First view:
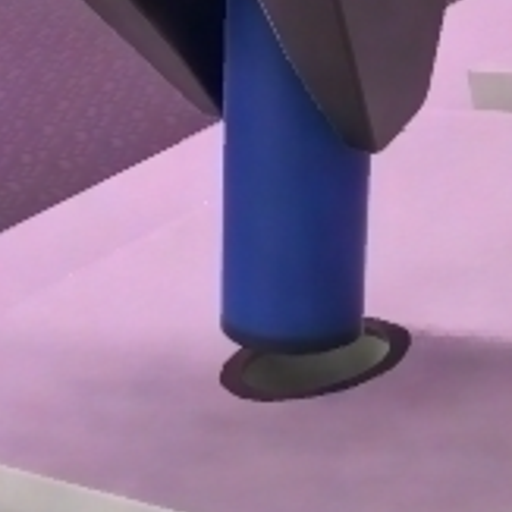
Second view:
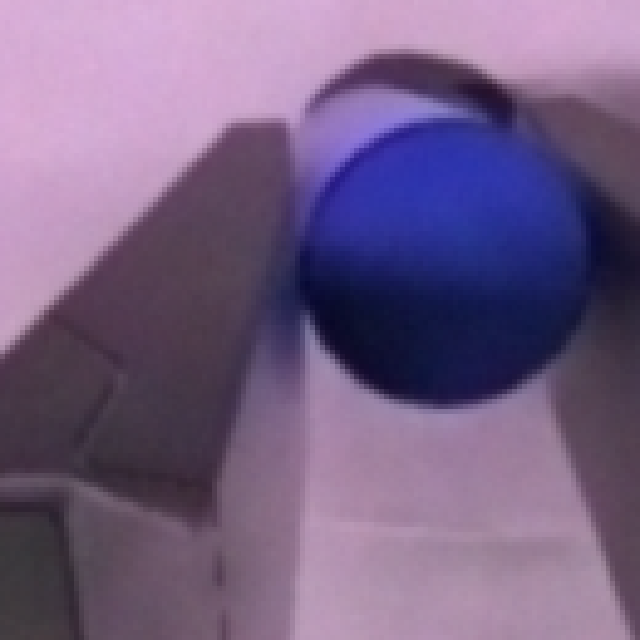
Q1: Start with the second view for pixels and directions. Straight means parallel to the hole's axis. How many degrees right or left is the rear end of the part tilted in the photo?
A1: 10° right.
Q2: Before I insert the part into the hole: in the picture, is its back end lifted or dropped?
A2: Lifted
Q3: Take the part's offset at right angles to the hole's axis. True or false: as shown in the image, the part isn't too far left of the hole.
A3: False
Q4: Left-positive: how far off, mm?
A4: 3.1 mm
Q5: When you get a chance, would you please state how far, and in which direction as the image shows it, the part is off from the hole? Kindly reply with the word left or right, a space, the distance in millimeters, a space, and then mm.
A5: left 3.1 mm
